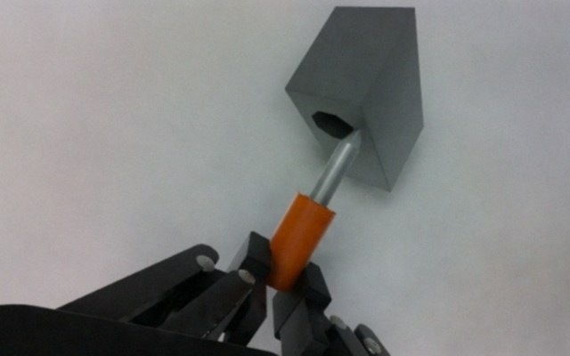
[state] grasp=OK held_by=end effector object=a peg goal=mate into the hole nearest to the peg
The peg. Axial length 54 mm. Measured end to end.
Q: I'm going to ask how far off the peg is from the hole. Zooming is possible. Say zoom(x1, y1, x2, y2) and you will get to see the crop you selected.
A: zoom(210, 70, 430, 290)
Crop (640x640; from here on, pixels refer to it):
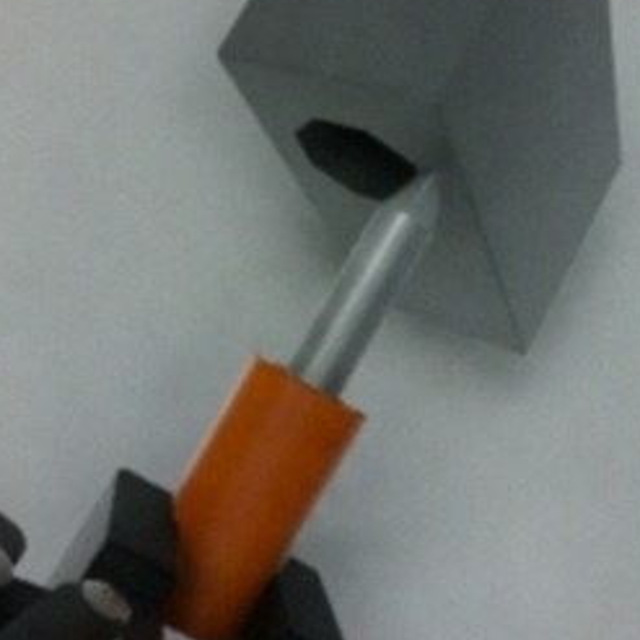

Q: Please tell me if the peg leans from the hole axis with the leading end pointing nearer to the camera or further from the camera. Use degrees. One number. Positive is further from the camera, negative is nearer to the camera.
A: -12

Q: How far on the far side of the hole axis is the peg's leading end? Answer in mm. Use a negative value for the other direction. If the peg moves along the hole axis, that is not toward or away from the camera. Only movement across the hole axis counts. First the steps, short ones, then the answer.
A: Leading end at [434, 171], hole at [360, 164]
Gap along the axis ≈ 0.9 mm
Pushed straight in, it lands at [437, 164]
Its miss has a component of 36.9 px nearer to the camera
Scale that way ≈ 3.8 px/mm
Offset = 36.9 / 3.8 = 9.7 mm
Final answer: -9.7
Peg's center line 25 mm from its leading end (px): [315, 375]
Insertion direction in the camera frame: [0.49, -0.85, 0.18]
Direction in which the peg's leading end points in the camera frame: [0.50, -0.87, -0.03]
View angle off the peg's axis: 77°
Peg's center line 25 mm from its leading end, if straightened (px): [322, 375]
